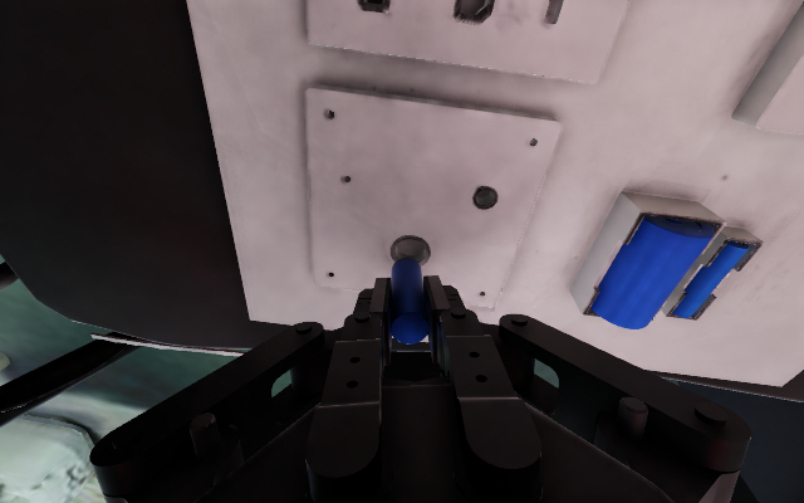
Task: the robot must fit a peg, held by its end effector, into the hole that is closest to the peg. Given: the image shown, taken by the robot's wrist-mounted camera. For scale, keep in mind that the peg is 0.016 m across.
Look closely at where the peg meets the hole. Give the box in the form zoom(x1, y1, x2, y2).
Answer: zoom(310, 170, 510, 370)
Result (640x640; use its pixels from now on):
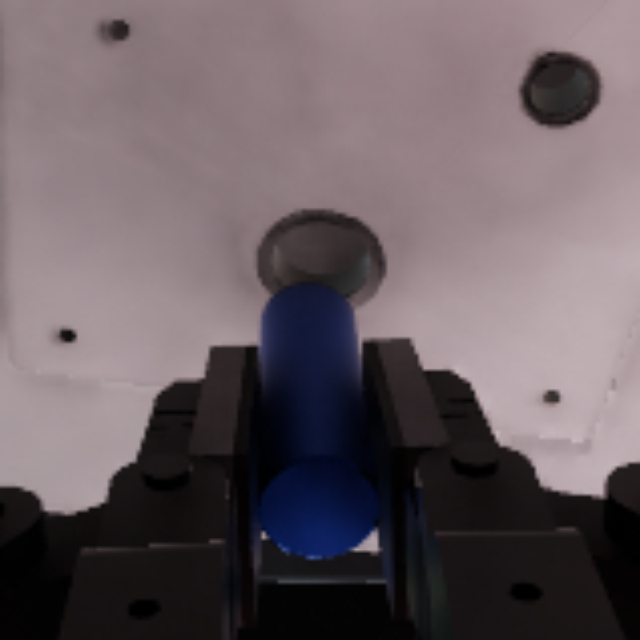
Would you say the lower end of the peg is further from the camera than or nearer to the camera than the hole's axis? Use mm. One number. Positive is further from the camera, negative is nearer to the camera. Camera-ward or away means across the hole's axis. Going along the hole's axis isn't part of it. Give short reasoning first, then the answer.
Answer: Leading end at (307, 323), hole at (320, 264)
Gap along the axis ≈ 10.7 mm
Pushed straight in, it lands at (310, 286)
Its miss has a component of 22.9 px further from the camera
Scale that way ≈ 4.7 px/mm
Offset = 22.9 / 4.7 = 4.9 mm
So: +4.9
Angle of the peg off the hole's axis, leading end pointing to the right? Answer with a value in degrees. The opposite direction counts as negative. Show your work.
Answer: Leading end at (307, 323)
30 mm back along its center line: (313, 424)
If it were straight, that would be at (297, 451)
The difference has a component of 14.2 px to the right
At about 7.0 px/mm, that's 14.2 / 7.0 = 2.0 mm
Its rear end leans asin(2.0 / 30) = 4° that way, so its leading end points to the left
So: -4
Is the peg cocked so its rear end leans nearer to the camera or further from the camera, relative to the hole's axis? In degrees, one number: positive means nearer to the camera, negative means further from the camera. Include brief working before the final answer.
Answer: Leading end at (307, 323)
30 mm back along its center line: (313, 424)
If it were straight, that would be at (297, 451)
The difference has a component of 26.0 px nearer to the camera
At about 5.11 px/mm, that's 26.0 / 5.11 = 5.1 mm
Its rear end leans asin(5.1 / 30) = 10° that way, so its leading end points further from the camera
So: +10
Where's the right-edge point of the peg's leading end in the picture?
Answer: (355, 325)
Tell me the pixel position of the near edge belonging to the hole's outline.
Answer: (324, 222)
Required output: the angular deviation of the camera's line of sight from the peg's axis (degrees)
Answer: 28
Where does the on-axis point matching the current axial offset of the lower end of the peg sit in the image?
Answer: (318, 301)
